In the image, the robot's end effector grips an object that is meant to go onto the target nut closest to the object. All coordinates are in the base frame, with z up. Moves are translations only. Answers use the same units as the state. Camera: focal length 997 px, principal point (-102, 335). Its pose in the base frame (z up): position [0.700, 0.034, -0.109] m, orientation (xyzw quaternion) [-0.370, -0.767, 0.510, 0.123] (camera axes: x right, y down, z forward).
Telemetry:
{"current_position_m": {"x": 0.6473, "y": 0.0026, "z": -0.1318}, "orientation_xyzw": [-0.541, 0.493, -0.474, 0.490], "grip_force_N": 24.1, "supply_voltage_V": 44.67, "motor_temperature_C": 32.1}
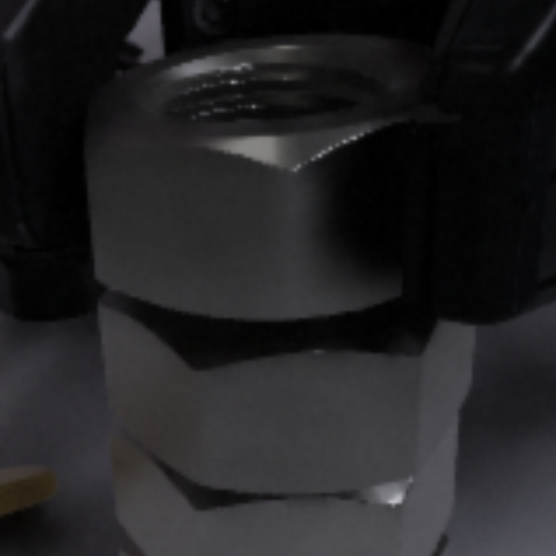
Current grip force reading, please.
24.1 N
